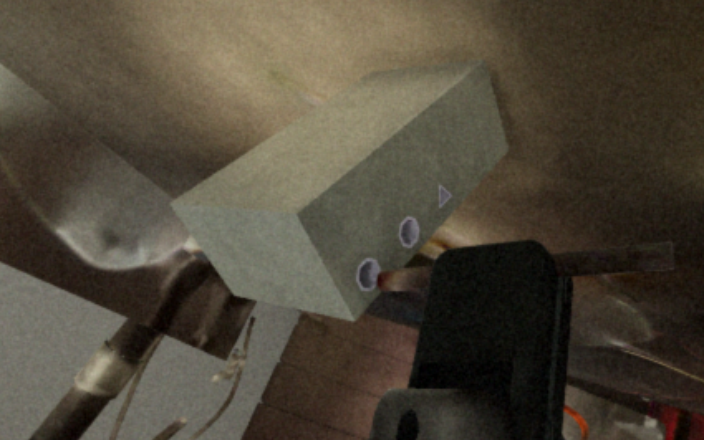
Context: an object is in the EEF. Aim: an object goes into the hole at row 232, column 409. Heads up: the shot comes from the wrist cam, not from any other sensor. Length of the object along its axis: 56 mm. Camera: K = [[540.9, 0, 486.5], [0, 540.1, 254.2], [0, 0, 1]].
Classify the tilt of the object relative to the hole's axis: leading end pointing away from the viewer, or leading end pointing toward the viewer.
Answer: toward

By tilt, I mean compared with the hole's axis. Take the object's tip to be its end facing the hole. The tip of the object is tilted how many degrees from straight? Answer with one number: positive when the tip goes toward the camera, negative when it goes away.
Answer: +4°

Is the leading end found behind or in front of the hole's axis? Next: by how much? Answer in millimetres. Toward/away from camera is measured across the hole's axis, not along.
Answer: in front, 12.1 mm

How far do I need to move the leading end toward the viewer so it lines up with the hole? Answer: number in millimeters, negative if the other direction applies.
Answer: -12.1

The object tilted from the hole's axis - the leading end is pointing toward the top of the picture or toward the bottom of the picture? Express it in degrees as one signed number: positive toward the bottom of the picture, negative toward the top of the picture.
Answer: 11

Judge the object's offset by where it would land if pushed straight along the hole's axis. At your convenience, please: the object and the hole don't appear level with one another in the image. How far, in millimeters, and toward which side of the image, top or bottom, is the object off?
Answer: Toward the bottom, 10.9 mm

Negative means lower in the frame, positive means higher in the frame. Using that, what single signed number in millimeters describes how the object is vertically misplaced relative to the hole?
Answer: -10.9 mm

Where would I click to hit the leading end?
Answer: (383, 281)

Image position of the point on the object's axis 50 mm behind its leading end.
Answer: (635, 258)

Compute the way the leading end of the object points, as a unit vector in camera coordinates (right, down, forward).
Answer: [-0.89, 0.09, 0.45]

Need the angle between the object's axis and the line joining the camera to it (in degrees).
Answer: 52°

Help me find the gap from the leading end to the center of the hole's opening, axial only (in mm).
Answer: 5.1 mm

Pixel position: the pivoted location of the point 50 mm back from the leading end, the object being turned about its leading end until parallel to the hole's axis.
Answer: (628, 319)

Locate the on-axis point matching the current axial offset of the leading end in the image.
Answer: (427, 233)

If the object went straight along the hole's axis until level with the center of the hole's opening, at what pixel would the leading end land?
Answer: (364, 278)
